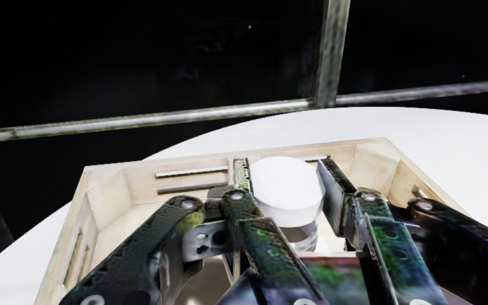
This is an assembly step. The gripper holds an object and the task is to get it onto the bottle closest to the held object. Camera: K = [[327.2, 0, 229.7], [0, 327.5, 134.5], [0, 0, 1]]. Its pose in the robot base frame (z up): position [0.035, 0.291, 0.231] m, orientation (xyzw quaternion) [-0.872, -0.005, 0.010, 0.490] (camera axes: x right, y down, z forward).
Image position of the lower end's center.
[282, 197]
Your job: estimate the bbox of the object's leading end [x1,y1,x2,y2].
[243, 172, 323, 227]
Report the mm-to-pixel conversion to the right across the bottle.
1.9
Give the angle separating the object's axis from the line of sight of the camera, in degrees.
48°
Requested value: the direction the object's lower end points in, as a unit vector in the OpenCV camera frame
[-0.02, 0.85, 0.53]
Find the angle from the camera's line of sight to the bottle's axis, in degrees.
45°
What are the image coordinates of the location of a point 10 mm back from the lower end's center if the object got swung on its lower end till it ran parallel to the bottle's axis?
[284, 182]
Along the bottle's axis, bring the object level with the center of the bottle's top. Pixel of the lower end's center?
[280, 224]
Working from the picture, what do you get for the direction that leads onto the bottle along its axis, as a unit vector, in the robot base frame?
[0.00, 0.00, -1.00]
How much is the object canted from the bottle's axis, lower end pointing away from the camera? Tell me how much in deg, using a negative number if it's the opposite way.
0
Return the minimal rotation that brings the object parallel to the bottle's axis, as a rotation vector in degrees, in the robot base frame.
[-1, -2, 0]
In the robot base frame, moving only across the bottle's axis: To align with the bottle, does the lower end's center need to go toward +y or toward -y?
+y
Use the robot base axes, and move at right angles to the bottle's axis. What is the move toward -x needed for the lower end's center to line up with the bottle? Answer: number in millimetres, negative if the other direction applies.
-3
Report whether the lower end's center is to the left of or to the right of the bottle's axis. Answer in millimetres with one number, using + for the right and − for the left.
-3
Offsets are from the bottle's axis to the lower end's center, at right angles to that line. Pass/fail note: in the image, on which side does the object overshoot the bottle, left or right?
Left
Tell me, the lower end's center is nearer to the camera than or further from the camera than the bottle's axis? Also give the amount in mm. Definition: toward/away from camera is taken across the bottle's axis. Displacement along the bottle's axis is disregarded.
Nearer, 4 mm
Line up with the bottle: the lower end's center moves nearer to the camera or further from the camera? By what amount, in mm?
Further, 4 mm
